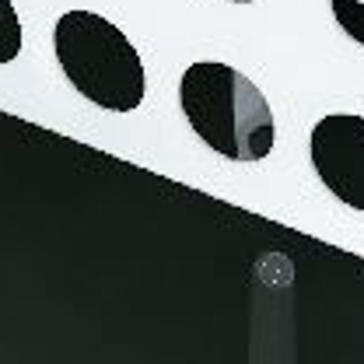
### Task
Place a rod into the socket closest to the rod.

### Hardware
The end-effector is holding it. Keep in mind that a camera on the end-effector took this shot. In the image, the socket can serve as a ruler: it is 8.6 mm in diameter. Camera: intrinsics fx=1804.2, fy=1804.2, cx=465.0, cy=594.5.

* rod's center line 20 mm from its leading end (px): (272, 310)
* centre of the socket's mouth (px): (267, 143)
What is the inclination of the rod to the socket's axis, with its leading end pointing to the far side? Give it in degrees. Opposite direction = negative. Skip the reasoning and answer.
-1
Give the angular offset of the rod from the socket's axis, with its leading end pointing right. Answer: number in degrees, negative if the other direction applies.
1
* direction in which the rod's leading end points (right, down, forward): [-0.09, -0.53, 0.84]
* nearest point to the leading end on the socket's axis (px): (275, 267)
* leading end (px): (272, 266)
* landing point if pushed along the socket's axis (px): (265, 142)
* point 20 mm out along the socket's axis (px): (269, 172)
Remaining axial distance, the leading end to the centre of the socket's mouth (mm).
Hard to tell at this size: probably 65 to 107 mm. A closer look would settle it.
